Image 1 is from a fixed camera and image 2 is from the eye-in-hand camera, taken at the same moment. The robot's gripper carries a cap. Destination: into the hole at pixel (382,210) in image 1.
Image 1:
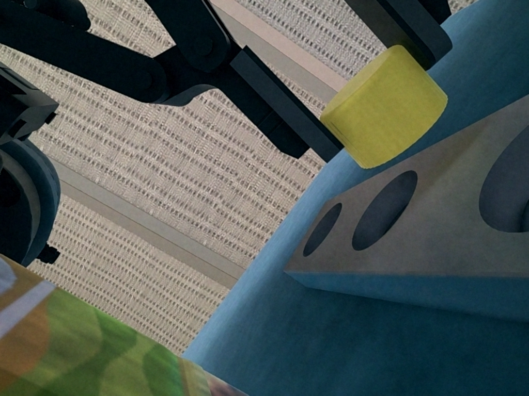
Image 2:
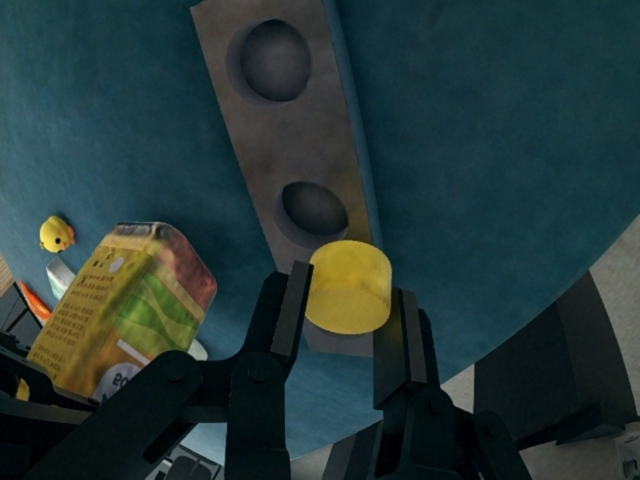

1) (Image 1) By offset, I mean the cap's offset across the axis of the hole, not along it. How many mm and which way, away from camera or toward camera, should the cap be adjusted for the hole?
5.2 mm away from the camera.
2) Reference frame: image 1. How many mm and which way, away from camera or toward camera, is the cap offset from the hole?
5.2 mm toward the camera.
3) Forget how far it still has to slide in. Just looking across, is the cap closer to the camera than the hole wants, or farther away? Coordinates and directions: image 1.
closer
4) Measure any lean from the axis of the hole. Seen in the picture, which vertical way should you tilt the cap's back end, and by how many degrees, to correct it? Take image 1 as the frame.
Down, 11°
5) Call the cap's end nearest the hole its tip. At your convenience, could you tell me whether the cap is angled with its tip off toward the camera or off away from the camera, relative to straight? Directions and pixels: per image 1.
Away
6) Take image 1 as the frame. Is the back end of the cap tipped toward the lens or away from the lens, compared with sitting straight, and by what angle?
Toward the lens, 5°
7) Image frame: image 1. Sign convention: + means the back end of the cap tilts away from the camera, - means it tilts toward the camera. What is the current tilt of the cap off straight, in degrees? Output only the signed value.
-5
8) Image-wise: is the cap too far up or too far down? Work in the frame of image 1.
Too far up
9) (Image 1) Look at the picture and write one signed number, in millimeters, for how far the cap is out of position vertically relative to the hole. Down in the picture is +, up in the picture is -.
-22.1 mm
